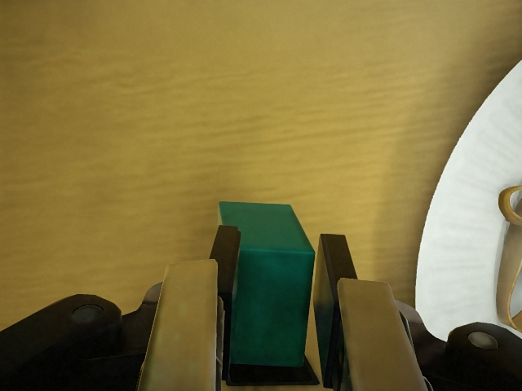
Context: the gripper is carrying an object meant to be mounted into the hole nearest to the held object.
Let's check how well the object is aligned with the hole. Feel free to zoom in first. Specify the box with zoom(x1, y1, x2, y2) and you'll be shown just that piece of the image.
zoom(110, 151, 350, 391)
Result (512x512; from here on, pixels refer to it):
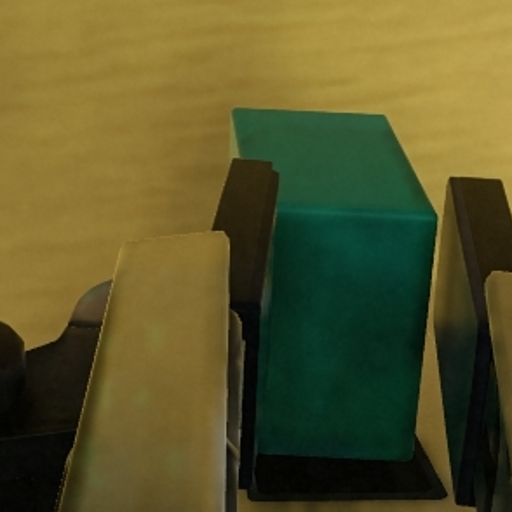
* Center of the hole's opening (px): [327, 440]
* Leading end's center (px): [309, 385]
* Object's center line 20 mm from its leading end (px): [314, 257]
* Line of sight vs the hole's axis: 65.5 degrees
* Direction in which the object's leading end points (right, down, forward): [-0.03, 0.93, 0.36]
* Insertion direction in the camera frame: [0.03, 0.99, 0.14]
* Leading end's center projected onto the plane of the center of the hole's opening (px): [311, 459]

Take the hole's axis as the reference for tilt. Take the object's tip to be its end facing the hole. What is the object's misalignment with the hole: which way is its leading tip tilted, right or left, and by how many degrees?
Left, 3.3 degrees

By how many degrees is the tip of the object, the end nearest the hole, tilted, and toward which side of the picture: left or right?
3.3° to the left

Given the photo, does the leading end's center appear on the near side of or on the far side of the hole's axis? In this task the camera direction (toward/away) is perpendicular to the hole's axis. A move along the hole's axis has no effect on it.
Near side

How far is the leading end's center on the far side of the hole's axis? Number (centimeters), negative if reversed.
-0.59

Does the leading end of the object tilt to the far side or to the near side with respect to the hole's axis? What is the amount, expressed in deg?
13.5 degrees to the far side

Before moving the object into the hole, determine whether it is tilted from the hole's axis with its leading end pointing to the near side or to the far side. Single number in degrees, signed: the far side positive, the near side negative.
13.5
